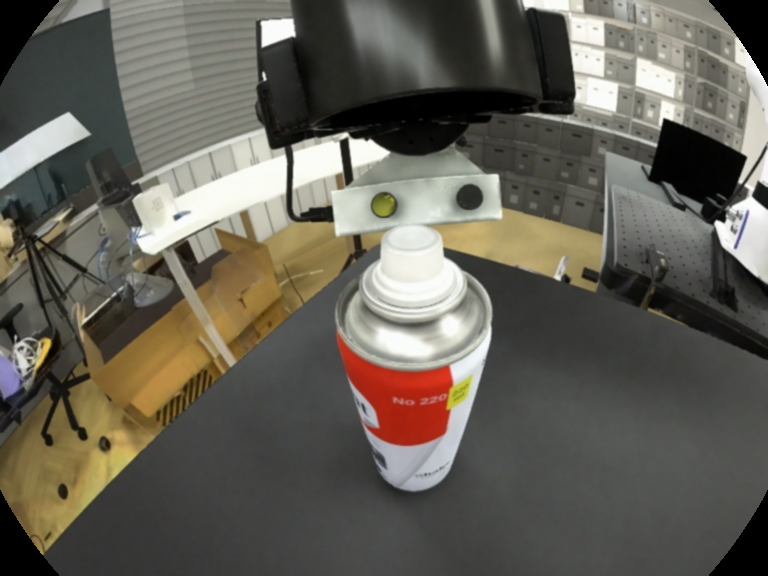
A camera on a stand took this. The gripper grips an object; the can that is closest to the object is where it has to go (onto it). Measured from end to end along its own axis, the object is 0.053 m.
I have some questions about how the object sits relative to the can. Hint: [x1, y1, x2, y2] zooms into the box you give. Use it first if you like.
[220, 0, 640, 420]
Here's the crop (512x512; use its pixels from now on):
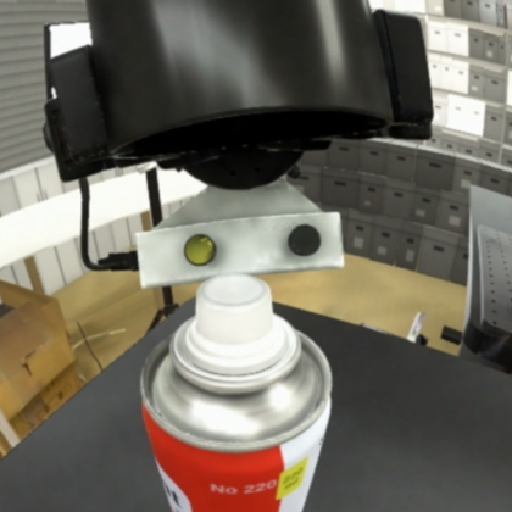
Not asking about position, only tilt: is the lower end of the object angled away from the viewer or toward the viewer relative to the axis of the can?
toward
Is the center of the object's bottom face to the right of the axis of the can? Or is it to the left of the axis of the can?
right
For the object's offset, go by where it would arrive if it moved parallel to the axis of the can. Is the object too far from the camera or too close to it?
Too far from the camera, by 1 mm.
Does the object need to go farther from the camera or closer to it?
Closer to the camera, by 1 mm.
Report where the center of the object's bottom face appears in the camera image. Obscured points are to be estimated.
(250, 134)
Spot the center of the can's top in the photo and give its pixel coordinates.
(233, 288)
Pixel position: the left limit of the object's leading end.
(116, 158)
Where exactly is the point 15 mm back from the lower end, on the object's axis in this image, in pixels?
(238, 62)
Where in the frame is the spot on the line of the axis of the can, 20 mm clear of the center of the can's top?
(229, 200)
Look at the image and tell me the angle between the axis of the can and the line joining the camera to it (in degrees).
61
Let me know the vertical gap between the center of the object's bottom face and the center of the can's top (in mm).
33
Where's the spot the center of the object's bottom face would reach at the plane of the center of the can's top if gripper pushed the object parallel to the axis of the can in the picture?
(254, 286)
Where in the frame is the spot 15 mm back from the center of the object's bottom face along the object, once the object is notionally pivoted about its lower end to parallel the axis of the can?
(246, 59)
